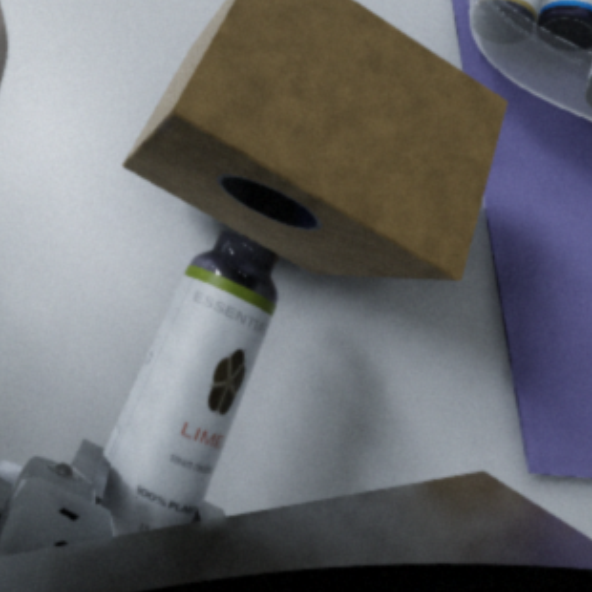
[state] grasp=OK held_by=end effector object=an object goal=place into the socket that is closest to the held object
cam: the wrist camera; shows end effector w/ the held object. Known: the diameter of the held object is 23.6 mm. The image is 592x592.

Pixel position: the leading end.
[248, 244]

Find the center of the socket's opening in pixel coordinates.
[268, 203]

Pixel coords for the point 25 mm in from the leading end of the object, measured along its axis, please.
[207, 345]

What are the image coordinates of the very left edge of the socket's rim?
[220, 181]

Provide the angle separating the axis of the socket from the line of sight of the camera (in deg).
75

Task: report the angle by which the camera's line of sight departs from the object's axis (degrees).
81

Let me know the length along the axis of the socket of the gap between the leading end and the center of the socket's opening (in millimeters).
11.2

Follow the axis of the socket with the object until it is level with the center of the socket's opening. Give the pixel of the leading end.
[266, 205]

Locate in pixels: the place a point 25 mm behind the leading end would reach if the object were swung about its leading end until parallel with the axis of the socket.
[204, 344]

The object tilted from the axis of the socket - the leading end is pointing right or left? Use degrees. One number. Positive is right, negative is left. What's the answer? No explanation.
-1

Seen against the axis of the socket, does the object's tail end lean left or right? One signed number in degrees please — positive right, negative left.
1

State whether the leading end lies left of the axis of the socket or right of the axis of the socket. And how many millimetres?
0.2 mm left
